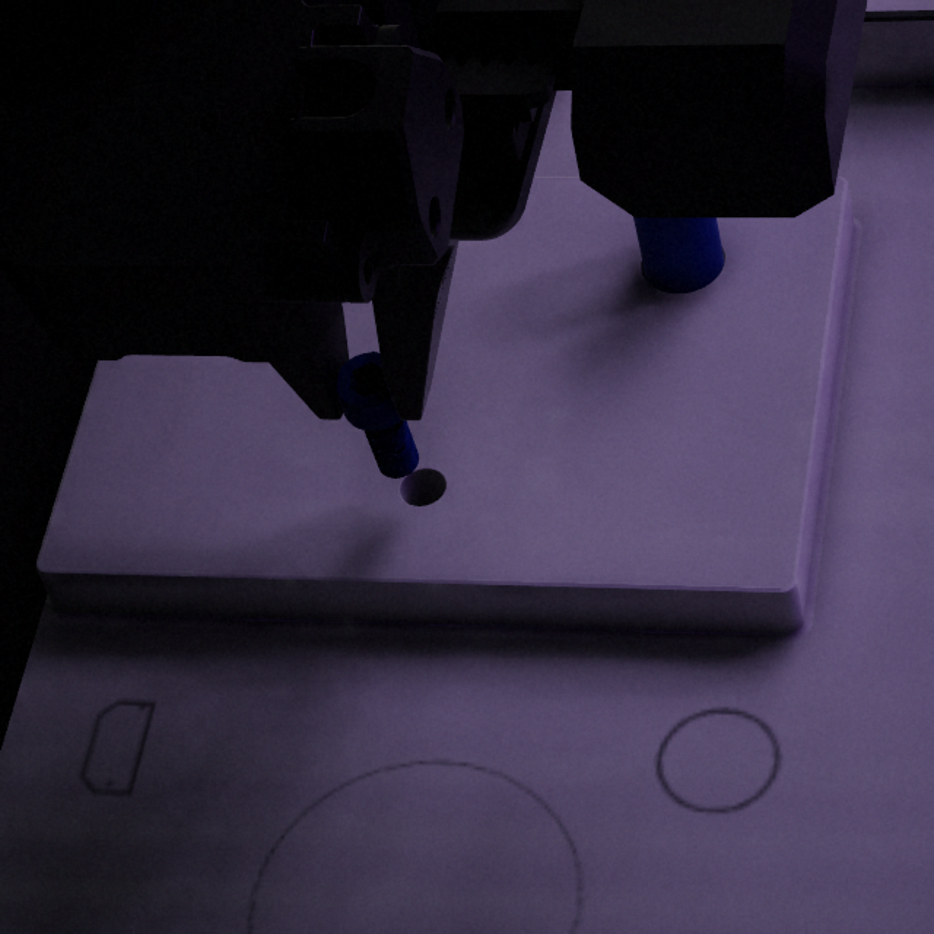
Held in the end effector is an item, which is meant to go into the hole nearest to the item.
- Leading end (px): (399, 462)
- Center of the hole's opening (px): (422, 487)
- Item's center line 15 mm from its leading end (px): (382, 419)
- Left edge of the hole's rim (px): (400, 494)
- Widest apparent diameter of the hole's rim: 46 px
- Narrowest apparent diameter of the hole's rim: 35 px
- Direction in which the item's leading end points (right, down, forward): [0.19, 0.53, 0.82]
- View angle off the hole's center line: 40°
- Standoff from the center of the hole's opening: 11 mm
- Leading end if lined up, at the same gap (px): (411, 451)
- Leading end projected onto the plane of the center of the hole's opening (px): (410, 497)
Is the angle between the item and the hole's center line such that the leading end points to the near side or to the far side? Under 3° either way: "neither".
Far side
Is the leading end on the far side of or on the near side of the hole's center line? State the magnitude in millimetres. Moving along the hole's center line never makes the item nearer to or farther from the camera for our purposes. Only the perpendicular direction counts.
Near side, 2 mm
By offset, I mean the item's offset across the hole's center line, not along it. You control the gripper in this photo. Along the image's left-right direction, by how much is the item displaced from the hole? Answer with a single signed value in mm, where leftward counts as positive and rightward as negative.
+3 mm
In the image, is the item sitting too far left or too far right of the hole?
Left
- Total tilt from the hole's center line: 6°
